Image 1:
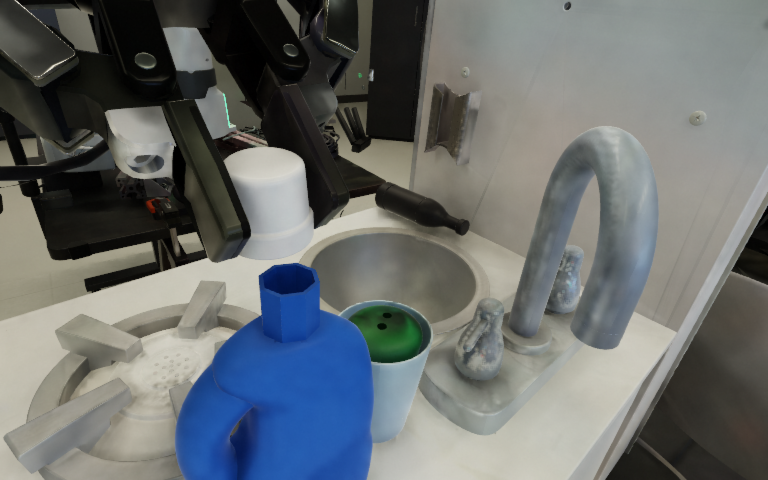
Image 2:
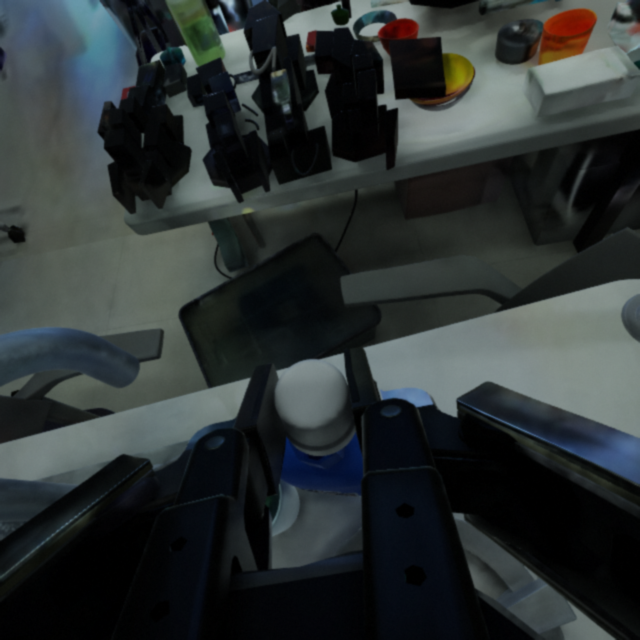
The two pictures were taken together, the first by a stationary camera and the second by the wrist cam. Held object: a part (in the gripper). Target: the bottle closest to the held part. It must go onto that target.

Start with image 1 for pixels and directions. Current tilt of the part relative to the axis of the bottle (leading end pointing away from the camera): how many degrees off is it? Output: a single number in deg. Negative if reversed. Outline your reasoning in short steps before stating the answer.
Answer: If it were straight, the part would be seen about 62° from end-on
It's seen about 55° from end-on
Its back end leans 62 - 55 = 7° towards the camera, so its leading end points away from the camera
=> 7

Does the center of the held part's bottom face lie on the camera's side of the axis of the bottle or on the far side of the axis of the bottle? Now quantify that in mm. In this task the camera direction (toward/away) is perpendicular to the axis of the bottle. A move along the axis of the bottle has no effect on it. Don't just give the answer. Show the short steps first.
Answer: Image 1: leading end at [270, 233], bottle at [288, 278]
Image 2: leading end at [320, 416], bottle at [314, 436]
Let g be the gap along the axis, d the offset away from image 1's camera, and s the offset to the right in image 1
s ≈ -5.0 mm
In image 1 it looks 13.4 mm out along the axis: 0.83 g + 0.56 d + 0.01 s = 13.4
In image 2 it looks -6.3 mm across the axis (down is positive): 0.94 d + 0.35 s = -6.3
Solving: g = 19.5 mm, d = -4.8 mm
=> 4.8 mm to the camera's side

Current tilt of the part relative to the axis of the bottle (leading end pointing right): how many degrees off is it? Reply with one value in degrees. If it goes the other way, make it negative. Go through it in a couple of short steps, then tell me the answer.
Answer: Leading end at [270, 233]
20 mm back along its center line: [264, 172]
If it were straight, that would be at [266, 169]
The difference has a component of 2.0 px left
At about 3.86 px/mm, that's 2.0 / 3.86 = 0.5 mm
Its back end leans asin(0.5 / 20) = 1° that way, so its leading end points right
=> 1

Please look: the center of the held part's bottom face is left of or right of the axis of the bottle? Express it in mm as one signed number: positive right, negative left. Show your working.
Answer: Leading end at [270, 233], bottle at [288, 278]
Gap along the axis ≈ 19.7 mm
Pushed straight on, it lands at [273, 288]
Its miss has a component of 16.0 px left
Scale that way ≈ 3.2 px/mm
Offset = 16.0 / 3.2 = 5.0 mm
=> -5.0

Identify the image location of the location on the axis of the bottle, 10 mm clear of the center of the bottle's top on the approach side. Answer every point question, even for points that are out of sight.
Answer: [287, 252]

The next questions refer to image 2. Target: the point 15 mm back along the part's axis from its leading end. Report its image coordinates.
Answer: [314, 401]

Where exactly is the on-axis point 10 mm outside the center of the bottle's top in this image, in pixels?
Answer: [308, 432]

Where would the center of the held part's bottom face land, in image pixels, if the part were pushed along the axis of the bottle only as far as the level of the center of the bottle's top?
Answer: [330, 427]

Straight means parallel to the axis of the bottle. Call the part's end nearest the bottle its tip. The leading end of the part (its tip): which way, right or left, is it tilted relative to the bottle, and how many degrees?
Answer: Left, 3°
